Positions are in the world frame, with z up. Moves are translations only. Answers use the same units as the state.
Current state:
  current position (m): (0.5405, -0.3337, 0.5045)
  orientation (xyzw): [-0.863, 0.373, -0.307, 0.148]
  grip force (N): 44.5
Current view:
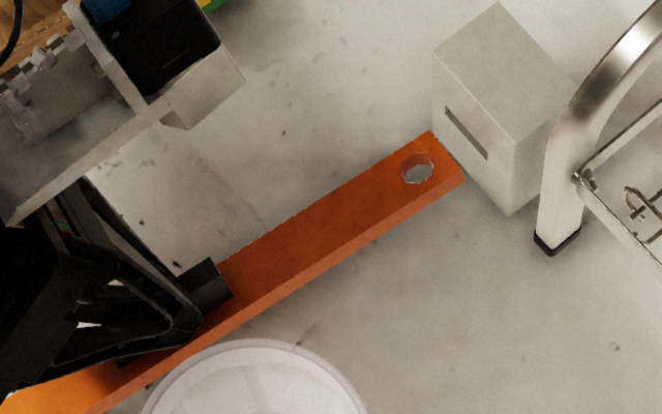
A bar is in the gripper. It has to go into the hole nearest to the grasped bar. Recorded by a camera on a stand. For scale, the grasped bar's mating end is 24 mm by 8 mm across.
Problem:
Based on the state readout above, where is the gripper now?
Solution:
(0.5405, -0.3337, 0.5045)

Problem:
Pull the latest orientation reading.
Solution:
[-0.863, 0.373, -0.307, 0.148]
